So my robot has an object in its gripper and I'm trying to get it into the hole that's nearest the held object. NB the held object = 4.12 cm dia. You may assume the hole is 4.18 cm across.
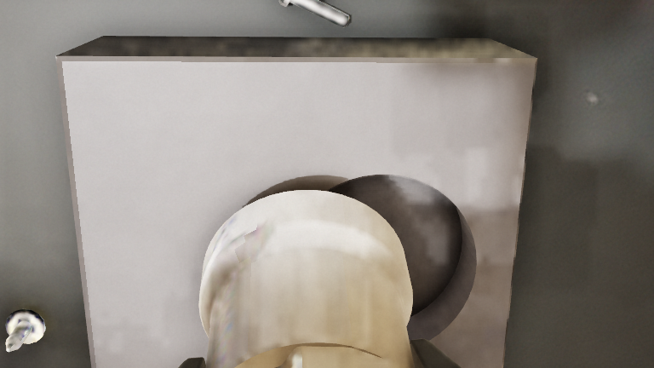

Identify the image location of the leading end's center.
[305, 273]
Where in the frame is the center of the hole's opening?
[379, 269]
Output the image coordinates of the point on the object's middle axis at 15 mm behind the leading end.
[307, 326]
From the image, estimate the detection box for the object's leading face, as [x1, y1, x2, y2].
[203, 187, 404, 347]
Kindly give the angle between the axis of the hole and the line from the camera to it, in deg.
27
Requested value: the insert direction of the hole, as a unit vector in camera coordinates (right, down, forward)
[-0.05, -0.32, 0.95]
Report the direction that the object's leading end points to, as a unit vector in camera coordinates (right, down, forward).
[-0.06, -0.53, 0.85]
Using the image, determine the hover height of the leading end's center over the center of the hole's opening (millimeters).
4.5
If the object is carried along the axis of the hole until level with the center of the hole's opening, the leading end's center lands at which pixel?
[304, 264]
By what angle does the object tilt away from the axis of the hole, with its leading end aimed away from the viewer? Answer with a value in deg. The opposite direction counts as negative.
-13
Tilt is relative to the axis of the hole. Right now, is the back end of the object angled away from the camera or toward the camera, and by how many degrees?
Away from the camera, 13 degrees
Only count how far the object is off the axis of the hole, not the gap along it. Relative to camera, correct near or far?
Far
